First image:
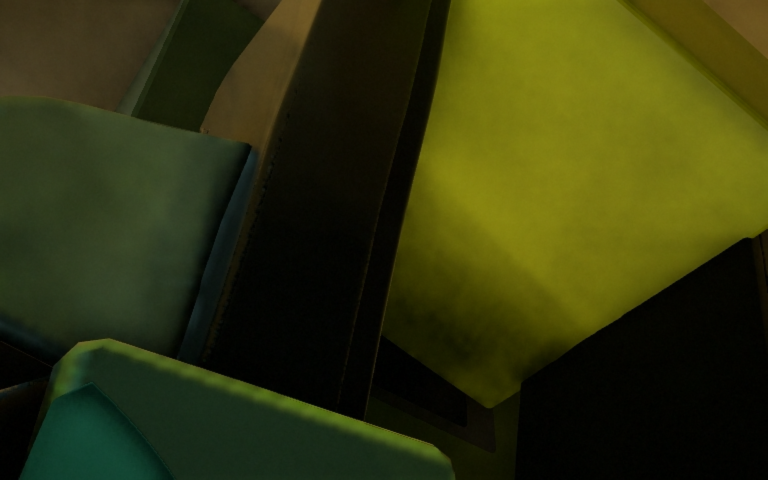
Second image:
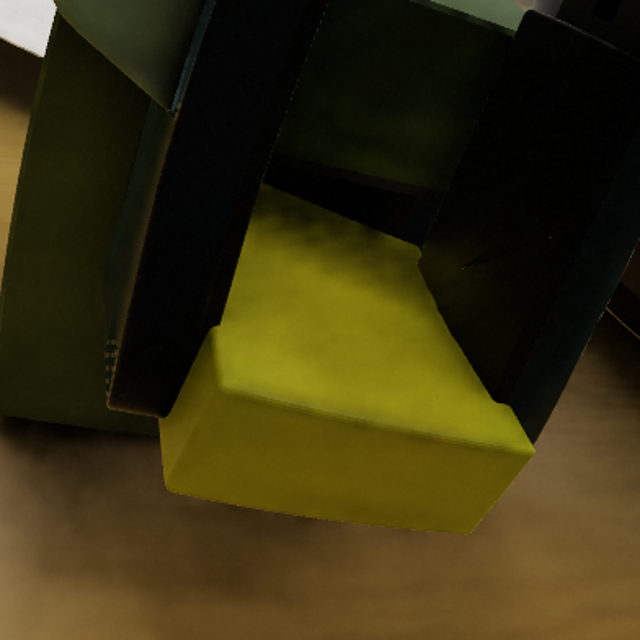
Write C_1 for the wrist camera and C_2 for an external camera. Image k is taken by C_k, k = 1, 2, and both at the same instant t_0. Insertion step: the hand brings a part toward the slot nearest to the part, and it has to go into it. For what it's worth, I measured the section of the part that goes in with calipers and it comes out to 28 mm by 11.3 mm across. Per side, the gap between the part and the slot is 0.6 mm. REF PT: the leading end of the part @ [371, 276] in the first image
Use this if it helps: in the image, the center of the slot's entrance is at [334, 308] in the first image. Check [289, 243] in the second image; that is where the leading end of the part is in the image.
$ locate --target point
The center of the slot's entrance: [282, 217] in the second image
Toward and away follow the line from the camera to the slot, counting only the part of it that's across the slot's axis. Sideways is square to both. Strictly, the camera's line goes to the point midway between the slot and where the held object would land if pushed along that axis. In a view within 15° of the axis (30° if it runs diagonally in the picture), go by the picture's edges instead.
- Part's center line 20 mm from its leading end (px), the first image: [534, 128]
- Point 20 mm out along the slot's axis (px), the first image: [479, 159]
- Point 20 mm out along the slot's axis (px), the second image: [316, 342]
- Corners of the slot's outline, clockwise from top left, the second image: [170, 140], [418, 196], [378, 279], [142, 237]
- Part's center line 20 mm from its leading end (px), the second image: [328, 369]
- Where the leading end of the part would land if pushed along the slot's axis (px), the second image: [281, 213]
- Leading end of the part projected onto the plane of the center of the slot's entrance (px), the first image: [336, 312]
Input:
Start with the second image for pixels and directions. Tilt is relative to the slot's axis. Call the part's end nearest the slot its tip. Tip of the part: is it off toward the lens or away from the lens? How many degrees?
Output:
Away from the lens, 3.9°
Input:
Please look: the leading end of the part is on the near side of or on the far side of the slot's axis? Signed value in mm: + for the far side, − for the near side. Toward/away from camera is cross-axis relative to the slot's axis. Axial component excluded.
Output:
0
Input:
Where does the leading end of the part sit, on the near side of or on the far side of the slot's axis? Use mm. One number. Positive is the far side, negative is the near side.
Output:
0
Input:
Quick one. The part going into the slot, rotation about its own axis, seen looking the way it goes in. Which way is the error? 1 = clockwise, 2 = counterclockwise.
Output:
1
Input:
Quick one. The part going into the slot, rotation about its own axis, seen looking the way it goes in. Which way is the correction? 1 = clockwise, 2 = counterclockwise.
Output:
2
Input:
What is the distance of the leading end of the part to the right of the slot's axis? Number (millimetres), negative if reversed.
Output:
0
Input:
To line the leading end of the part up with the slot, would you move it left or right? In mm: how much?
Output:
0 mm
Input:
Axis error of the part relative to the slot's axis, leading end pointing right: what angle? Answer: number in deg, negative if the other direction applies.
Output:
-1.1
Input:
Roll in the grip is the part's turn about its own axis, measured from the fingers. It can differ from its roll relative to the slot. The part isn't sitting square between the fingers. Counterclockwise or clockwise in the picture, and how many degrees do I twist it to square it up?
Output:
Counterclockwise, 8.9°
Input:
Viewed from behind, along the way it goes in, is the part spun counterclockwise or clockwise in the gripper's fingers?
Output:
clockwise
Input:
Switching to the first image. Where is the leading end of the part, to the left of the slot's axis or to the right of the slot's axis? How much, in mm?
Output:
0 mm
